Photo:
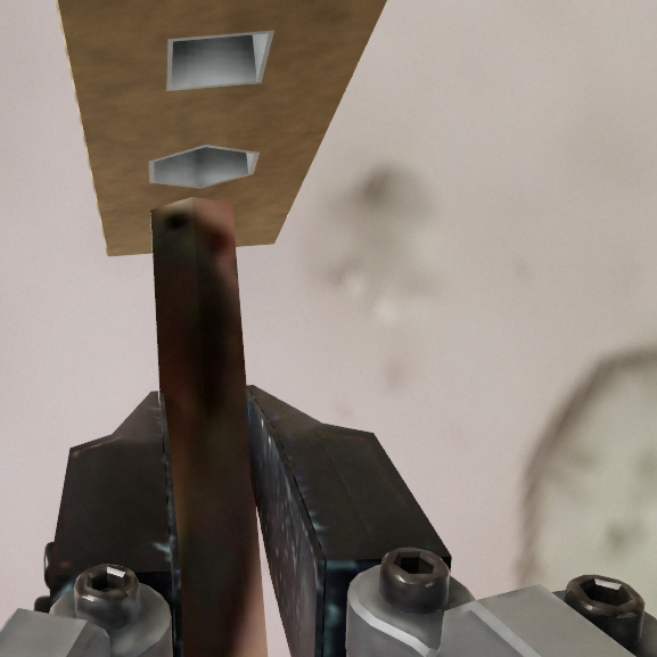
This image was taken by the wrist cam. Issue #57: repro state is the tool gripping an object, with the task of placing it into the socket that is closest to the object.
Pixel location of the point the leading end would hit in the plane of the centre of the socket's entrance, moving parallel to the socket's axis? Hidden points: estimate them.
(186,170)
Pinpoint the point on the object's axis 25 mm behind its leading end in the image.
(205,358)
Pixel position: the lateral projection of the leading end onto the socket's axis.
(206,213)
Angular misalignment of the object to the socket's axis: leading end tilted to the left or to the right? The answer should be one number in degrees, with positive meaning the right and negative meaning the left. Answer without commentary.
-1
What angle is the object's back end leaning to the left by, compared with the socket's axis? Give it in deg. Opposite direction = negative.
-1
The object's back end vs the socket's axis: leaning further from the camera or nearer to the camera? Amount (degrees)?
5° nearer
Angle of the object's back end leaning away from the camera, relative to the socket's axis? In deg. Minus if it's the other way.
-5
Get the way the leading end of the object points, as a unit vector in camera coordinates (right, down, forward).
[-0.07, -0.96, 0.26]
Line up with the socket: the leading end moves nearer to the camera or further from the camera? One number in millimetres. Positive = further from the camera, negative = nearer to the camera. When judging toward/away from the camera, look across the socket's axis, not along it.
-0.2
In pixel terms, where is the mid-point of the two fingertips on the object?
(201,401)
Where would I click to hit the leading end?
(190,215)
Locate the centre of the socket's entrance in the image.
(202,168)
